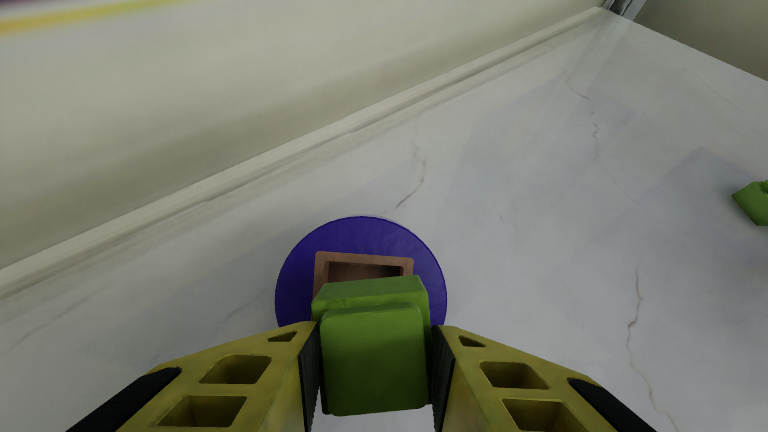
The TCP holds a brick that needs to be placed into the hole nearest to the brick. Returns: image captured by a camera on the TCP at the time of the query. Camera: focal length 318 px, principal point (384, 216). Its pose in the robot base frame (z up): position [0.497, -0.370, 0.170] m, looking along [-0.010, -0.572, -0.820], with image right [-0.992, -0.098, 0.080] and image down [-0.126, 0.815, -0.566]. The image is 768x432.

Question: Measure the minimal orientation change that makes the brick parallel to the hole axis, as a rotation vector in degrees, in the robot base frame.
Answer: [0, 0, 0]
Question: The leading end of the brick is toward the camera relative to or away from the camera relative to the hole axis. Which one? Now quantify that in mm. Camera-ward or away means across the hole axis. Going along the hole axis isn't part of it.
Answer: Toward, 2.2 mm
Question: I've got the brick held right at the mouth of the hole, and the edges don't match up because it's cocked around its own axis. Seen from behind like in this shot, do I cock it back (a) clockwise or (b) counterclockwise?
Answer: a
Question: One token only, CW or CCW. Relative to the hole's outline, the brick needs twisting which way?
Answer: CW
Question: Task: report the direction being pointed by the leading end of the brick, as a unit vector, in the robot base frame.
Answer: [0.01, -0.61, -0.79]
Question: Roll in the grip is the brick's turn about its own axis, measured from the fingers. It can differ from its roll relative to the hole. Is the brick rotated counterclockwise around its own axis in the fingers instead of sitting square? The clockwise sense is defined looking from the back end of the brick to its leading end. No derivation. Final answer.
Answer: Yes
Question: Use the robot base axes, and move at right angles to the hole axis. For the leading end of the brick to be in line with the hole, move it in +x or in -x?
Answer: +x
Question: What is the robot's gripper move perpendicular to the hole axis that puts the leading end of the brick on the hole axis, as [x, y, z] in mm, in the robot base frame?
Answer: [5.7, 2.0, -1.4]
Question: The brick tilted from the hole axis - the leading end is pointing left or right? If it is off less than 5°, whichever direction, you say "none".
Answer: none
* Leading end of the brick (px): (375, 325)
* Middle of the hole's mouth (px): (361, 302)
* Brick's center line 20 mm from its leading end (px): (374, 355)
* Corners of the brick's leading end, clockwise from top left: (322, 283), (418, 274), (427, 367), (332, 377)
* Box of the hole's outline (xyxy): [319, 260, 404, 343]
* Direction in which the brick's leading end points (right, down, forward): [-0.02, -0.05, 1.00]
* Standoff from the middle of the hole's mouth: 28.7 mm
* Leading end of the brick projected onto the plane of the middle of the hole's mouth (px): (375, 298)
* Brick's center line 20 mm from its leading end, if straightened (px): (375, 355)
